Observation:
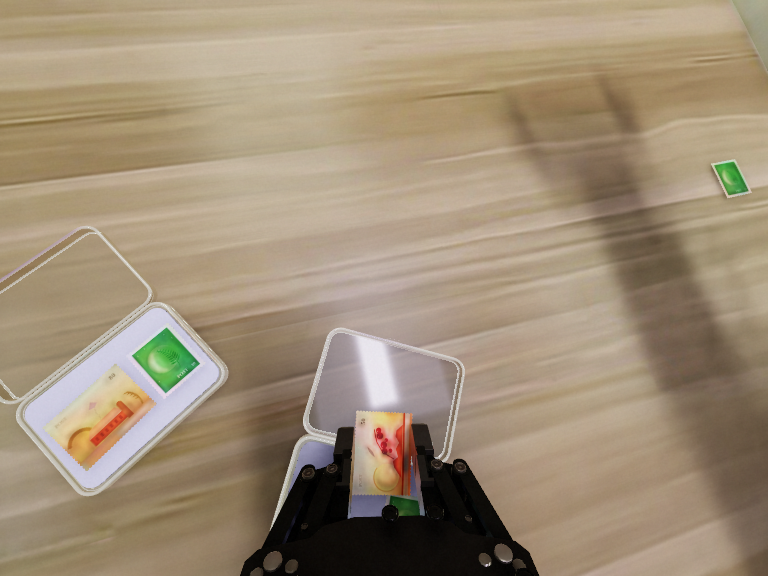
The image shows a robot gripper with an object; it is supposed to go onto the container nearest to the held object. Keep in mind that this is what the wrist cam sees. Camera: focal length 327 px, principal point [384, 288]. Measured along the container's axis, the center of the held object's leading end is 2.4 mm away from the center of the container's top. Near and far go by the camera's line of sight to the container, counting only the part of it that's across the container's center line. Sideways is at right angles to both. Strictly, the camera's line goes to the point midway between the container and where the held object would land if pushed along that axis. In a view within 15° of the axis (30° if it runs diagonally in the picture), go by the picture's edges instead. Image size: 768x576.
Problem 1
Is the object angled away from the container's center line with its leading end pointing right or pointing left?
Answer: Right
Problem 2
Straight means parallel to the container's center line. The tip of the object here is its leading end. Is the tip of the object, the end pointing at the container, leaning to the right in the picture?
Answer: Yes
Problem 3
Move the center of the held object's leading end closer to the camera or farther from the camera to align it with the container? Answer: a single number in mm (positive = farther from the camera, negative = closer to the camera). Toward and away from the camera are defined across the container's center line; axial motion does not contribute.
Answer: -2.0
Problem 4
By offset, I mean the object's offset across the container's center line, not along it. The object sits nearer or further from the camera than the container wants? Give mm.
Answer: Further, 2.0 mm.
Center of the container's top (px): [374, 450]
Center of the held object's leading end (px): [382, 452]
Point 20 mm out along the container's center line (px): [378, 461]
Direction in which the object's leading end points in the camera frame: [-0.03, 0.22, 0.98]
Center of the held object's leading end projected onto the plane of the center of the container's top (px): [382, 450]
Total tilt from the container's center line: 6°
